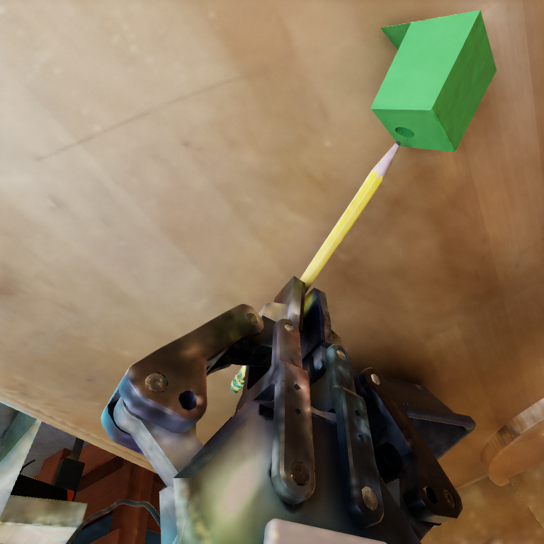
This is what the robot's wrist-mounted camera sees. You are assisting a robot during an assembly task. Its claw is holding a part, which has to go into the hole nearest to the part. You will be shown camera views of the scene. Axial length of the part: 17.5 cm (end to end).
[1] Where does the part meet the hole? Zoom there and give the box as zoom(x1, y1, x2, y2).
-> zoom(360, 100, 460, 200)
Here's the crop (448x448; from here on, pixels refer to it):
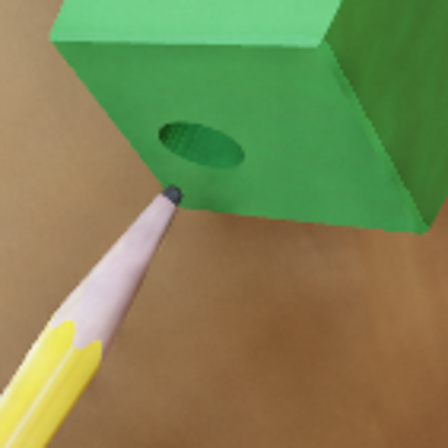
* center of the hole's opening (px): [201, 145]
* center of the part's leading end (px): [178, 186]
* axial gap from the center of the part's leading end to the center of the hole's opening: 2 mm
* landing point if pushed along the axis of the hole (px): [188, 165]
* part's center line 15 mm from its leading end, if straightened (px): [109, 326]
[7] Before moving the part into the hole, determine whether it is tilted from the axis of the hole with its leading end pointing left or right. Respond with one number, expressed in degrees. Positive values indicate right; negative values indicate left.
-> 9
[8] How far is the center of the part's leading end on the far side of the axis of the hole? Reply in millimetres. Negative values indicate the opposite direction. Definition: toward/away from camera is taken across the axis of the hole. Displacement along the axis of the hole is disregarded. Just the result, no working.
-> 5
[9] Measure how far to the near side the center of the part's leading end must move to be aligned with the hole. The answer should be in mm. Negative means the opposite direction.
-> 5
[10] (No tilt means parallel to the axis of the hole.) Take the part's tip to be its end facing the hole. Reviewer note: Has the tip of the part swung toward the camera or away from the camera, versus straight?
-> The tip has swung 18° toward the camera.
